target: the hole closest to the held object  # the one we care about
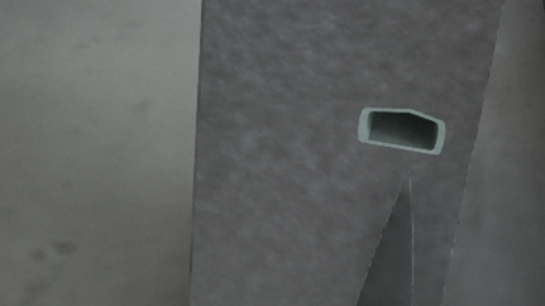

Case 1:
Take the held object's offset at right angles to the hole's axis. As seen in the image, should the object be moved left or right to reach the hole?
Left
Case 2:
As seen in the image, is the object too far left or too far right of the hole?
Too far right
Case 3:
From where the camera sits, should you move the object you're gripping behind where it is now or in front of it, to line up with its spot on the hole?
Behind
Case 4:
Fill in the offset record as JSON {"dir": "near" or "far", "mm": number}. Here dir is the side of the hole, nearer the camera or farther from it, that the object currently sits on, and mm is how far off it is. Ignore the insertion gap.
{"dir": "near", "mm": 6.0}
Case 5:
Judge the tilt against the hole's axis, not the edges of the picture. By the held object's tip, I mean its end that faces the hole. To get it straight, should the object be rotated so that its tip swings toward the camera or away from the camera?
Away from the camera
